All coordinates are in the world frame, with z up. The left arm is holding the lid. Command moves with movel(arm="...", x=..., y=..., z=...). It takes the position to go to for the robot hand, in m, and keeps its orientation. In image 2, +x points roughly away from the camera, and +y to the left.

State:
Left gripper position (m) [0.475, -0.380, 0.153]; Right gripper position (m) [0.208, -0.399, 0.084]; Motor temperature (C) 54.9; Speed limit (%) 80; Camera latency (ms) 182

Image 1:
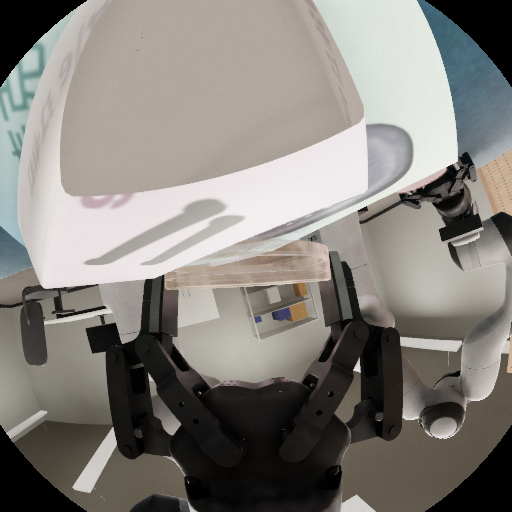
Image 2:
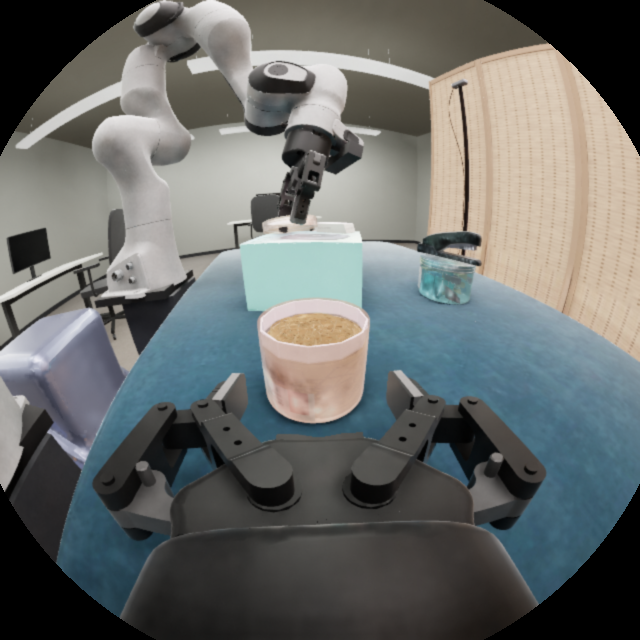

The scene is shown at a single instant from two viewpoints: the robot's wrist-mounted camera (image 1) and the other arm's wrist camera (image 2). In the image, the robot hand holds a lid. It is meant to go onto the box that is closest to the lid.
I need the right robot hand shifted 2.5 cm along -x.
movel(arm="right", x=0.183, y=-0.399, z=0.084)
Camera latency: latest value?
182 ms
